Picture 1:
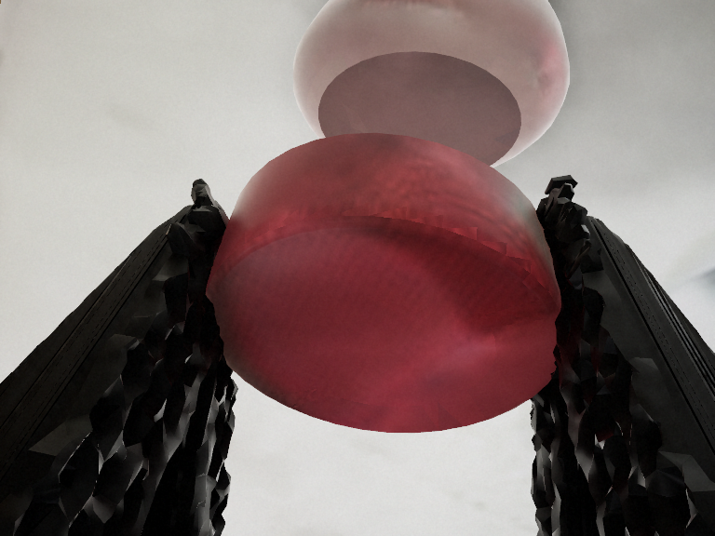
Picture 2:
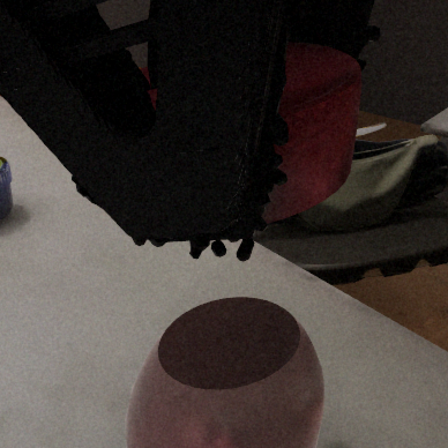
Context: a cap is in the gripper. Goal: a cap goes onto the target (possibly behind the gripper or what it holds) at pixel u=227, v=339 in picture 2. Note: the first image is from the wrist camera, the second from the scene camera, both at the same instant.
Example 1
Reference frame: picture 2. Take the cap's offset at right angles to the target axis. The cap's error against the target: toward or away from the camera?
Away
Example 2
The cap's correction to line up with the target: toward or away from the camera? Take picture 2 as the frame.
Toward
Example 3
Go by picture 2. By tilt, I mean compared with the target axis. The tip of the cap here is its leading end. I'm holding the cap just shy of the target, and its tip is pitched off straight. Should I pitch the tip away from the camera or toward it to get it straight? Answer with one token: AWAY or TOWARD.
TOWARD
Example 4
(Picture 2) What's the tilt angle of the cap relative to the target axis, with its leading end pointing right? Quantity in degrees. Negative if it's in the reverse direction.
0
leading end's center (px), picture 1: x=387, y=251
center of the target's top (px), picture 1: x=417, y=121
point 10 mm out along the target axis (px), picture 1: x=409, y=162
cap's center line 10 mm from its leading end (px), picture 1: x=380, y=317
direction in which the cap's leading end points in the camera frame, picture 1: [0.10, -0.66, 0.74]
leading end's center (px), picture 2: x=228, y=174
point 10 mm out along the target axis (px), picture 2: x=228, y=283
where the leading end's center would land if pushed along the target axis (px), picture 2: x=225, y=337
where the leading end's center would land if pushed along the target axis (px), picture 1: x=414, y=124
